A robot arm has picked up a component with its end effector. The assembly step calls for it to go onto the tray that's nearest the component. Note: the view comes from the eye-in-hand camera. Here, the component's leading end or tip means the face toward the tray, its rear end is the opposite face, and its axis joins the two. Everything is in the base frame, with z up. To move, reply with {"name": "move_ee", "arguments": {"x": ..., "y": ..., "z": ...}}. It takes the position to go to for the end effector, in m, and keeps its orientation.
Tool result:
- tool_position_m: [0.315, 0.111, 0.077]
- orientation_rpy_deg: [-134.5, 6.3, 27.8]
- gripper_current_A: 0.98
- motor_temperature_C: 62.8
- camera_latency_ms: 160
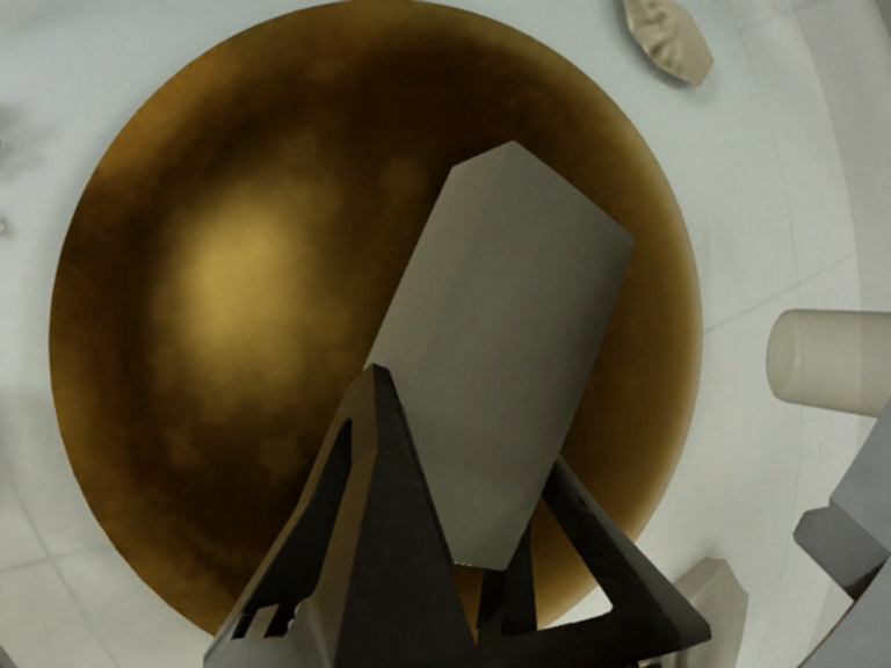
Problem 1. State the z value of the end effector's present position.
0.077

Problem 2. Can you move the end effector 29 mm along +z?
{"name": "move_ee", "arguments": {"x": 0.315, "y": 0.111, "z": 0.106}}
